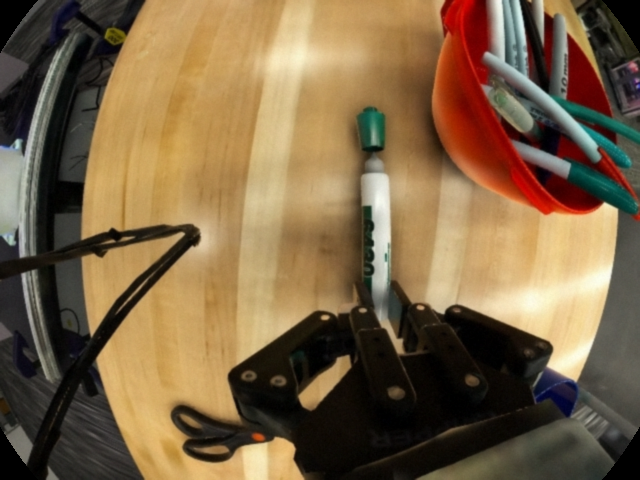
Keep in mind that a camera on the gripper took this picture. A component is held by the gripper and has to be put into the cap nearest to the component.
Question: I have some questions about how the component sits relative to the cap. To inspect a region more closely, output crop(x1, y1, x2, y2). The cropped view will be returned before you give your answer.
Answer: crop(330, 130, 440, 240)
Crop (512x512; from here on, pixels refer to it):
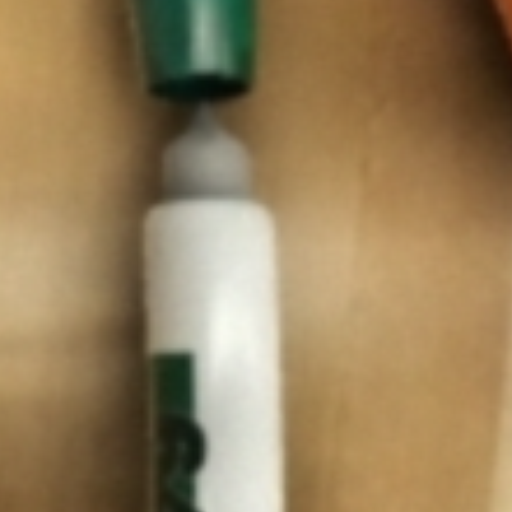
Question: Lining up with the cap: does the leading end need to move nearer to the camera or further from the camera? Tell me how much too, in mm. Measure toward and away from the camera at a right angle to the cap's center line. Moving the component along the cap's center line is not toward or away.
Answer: Hard to tell from this view: somewhere between 6.0 mm nearer and 4.0 mm further. I'd look again from closer, or from another side.
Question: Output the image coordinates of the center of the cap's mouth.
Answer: [199, 89]
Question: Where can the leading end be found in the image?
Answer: [203, 102]
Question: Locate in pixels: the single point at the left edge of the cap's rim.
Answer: [146, 91]
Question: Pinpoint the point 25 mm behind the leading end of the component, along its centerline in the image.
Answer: [211, 283]
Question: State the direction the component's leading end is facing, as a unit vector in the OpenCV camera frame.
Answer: [-0.02, -1.00, -0.07]
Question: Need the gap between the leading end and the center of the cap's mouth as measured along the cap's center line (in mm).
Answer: 1.3
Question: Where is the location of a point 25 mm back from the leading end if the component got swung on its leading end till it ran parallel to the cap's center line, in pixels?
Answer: [211, 283]
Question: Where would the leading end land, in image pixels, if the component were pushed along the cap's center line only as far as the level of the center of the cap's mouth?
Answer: [203, 93]
